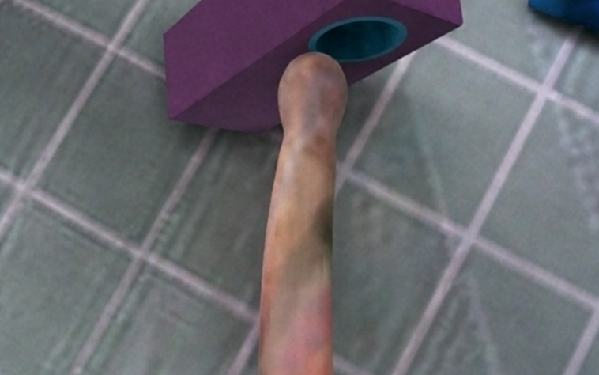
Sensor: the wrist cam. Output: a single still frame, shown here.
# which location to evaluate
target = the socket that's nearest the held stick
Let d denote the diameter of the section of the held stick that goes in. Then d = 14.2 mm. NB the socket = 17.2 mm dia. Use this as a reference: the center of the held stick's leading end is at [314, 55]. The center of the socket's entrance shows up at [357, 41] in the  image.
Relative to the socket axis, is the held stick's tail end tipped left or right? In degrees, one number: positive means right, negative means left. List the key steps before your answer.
Leading end at [314, 55]
50 mm back along its center line: [309, 297]
If it were straight, that would be at [339, 297]
The difference has a component of 29.1 px left
At about 5.19 px/mm, that's 29.1 / 5.19 = 5.6 mm
Its tail end leans asin(5.6 / 50) = 6° that way, so its leading end points right
Answer: -6
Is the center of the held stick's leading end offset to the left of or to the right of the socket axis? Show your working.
Leading end at [314, 55], socket at [357, 41]
Gap along the axis ≈ 2.1 mm
Pushed straight in, it lands at [313, 45]
Its miss has a component of 44.3 px left
Scale that way ≈ 4.88 px/mm
Offset = 44.3 / 4.88 = 9.1 mm
Answer: left
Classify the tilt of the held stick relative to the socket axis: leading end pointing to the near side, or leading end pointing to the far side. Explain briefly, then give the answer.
If it were straight, the held stick would be seen about 65° from end-on
It's seen about 63° from end-on
Its tail end leans 65 - 63 = 2° to the near side, so its leading end points to the far side
Answer: far side
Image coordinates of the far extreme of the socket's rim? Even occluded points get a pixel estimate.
[358, 58]
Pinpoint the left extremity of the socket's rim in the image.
[315, 47]
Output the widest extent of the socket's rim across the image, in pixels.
85 px
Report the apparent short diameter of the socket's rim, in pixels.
37 px
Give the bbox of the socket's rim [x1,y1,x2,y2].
[315, 20, 399, 59]
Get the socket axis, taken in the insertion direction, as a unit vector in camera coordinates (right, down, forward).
[-0.09, -0.98, 0.17]
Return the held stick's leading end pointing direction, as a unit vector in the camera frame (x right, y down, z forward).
[0.03, -0.98, 0.19]
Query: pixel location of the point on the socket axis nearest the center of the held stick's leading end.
[358, 50]
